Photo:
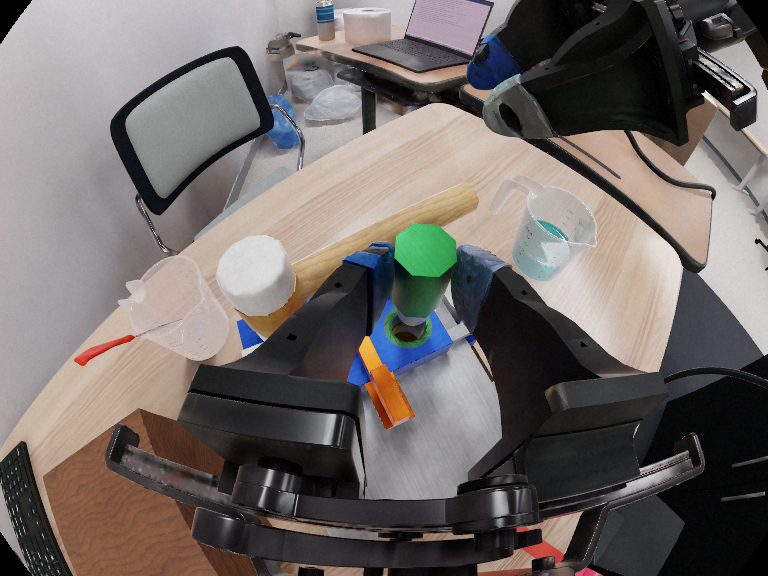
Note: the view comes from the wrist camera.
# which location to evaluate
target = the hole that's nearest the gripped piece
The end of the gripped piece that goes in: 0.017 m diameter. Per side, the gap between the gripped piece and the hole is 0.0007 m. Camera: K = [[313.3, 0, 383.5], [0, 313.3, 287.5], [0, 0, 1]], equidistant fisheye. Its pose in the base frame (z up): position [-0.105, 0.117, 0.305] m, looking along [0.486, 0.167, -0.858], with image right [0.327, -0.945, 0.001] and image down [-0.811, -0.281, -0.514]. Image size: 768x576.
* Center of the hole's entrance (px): (408, 325)
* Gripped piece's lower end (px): (412, 313)
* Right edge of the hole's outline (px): (425, 328)
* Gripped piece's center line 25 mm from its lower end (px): (416, 294)
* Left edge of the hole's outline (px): (390, 322)
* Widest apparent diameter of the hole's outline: 35 px
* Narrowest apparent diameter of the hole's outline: 32 px
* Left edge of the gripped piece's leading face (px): (398, 310)
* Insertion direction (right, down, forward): [0.00, 0.51, 0.86]
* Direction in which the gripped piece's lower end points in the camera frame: [0.01, 0.43, 0.90]
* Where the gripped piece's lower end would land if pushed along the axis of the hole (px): (411, 321)
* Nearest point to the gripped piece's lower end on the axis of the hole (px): (409, 318)
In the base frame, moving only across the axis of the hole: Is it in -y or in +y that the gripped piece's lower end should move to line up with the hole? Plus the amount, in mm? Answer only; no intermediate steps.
1 mm +y
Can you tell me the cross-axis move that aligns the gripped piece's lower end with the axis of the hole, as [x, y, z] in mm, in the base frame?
[-3.2, 0.8, 0.0]
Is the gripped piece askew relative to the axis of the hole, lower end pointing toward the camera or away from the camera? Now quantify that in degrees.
5.6° away
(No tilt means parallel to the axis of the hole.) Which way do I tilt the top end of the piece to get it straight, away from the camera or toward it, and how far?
Away from the camera, 5.6 degrees
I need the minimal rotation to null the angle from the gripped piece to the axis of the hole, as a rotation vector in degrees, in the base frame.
[-1, 5, 0]
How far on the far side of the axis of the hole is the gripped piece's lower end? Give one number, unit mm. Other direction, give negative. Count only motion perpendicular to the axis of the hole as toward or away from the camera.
3
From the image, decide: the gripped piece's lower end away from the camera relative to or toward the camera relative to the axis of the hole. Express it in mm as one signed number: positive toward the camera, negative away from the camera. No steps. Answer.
-3
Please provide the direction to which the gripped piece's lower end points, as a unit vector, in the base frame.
[0.10, 0.02, -1.00]
